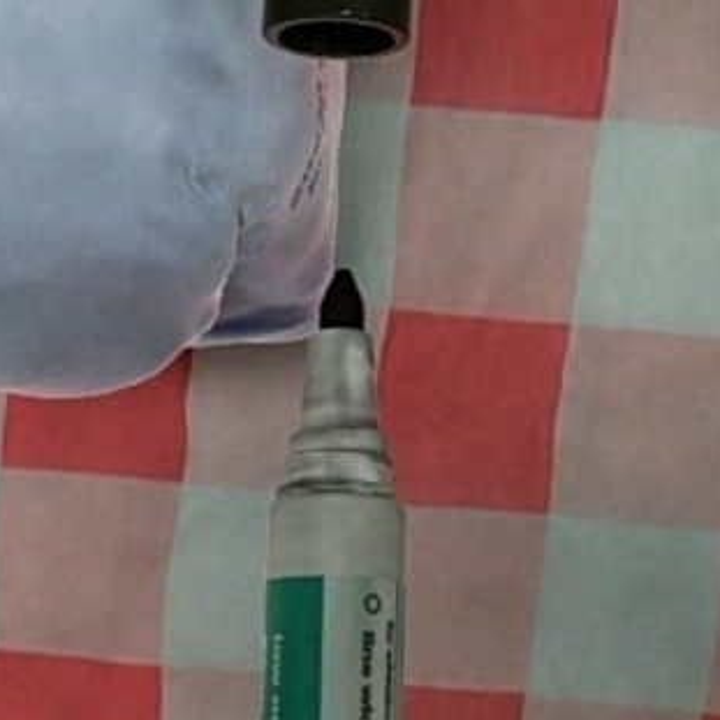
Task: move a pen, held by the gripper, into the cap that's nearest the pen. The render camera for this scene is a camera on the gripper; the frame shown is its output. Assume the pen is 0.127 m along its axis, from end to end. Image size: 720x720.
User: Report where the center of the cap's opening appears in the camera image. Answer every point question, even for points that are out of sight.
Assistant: [336, 39]
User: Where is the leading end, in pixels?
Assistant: [343, 270]
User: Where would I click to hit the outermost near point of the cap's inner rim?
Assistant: [336, 21]
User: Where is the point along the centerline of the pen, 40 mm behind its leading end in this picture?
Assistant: [334, 625]
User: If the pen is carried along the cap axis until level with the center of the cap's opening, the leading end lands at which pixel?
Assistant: [354, 41]
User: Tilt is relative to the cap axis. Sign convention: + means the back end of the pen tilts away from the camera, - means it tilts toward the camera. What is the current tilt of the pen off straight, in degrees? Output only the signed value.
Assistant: -13
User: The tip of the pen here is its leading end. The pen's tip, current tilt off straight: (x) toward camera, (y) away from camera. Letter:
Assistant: y
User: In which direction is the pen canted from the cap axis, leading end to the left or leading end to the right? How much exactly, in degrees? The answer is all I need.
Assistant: left, 1°
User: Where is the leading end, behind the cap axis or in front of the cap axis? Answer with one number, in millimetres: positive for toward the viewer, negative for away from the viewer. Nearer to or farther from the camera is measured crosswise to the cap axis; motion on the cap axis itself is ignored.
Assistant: -0.4
